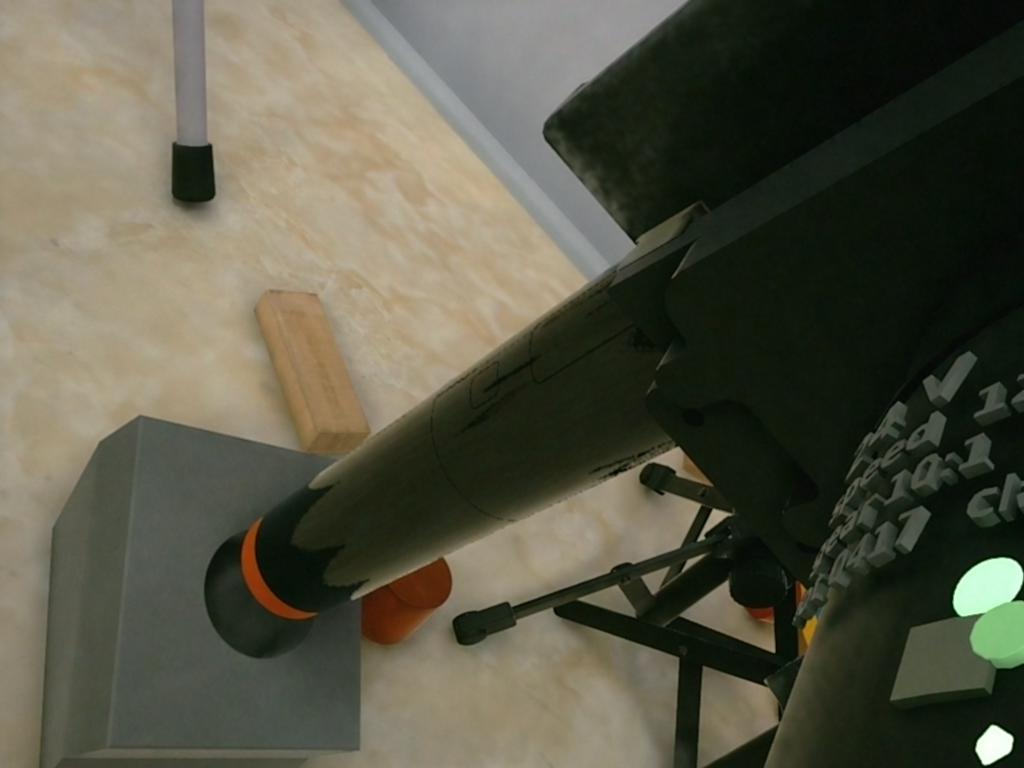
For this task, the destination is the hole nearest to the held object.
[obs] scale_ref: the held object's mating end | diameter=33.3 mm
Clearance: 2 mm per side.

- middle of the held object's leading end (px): [290, 564]
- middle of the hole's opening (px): [263, 592]
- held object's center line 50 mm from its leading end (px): [390, 506]
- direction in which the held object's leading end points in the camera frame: [-0.64, 0.41, 0.65]
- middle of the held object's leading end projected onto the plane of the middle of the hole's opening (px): [267, 573]
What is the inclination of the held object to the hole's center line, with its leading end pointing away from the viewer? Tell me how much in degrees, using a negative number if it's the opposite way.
+1
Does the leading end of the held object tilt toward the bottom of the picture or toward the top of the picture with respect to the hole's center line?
down
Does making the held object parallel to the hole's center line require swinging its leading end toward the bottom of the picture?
no
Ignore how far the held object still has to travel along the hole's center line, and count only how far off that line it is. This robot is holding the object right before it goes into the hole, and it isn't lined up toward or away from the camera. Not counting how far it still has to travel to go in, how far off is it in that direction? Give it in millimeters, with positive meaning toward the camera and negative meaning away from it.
-3.3 mm
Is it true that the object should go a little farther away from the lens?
No
